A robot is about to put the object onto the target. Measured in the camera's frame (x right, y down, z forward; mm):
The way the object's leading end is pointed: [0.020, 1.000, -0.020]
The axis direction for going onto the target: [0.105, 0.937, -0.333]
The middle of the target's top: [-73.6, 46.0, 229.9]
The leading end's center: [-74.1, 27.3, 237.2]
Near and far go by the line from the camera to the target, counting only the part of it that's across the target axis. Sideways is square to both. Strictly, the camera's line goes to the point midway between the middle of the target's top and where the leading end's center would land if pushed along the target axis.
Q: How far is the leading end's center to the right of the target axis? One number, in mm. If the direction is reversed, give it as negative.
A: 2
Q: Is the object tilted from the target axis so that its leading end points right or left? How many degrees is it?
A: right, 1 degree
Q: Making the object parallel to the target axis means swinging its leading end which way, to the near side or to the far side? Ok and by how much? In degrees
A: near side, 19 degrees
